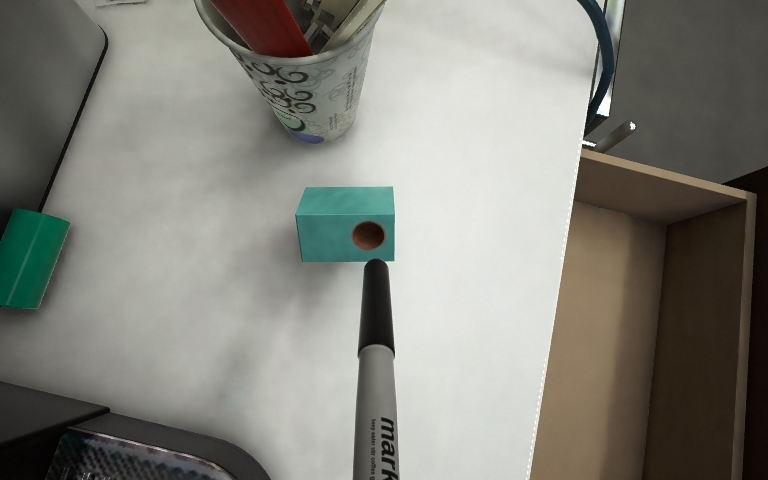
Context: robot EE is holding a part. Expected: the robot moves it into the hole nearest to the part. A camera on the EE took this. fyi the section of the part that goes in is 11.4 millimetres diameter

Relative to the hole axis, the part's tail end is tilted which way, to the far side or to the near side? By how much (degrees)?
0°

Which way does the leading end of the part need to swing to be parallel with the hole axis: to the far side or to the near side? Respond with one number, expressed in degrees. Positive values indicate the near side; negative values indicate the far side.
0

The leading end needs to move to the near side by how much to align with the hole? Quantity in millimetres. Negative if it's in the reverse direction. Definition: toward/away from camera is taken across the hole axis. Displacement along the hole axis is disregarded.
-1.8

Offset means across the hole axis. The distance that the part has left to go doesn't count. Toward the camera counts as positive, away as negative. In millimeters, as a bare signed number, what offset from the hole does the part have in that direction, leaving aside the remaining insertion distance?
1.8

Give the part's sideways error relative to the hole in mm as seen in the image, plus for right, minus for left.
+4.1 mm

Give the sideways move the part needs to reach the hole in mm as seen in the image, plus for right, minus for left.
-4.1 mm

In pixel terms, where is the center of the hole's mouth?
(368, 235)

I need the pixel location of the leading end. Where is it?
(376, 265)

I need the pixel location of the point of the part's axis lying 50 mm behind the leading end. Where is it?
(376, 352)

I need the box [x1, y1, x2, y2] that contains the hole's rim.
[352, 222, 384, 248]

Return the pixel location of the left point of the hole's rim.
(352, 235)

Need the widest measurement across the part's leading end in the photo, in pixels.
22 px

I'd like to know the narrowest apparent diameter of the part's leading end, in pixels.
18 px

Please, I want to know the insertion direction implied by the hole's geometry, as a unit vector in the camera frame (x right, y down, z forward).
[-0.01, -0.53, 0.85]

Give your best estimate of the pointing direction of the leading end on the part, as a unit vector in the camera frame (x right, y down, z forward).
[-0.02, -0.53, 0.85]

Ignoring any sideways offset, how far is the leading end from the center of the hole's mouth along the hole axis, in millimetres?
28.3 mm

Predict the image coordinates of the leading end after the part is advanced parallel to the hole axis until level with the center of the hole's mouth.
(376, 233)

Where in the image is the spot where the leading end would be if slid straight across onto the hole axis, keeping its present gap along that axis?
(367, 268)
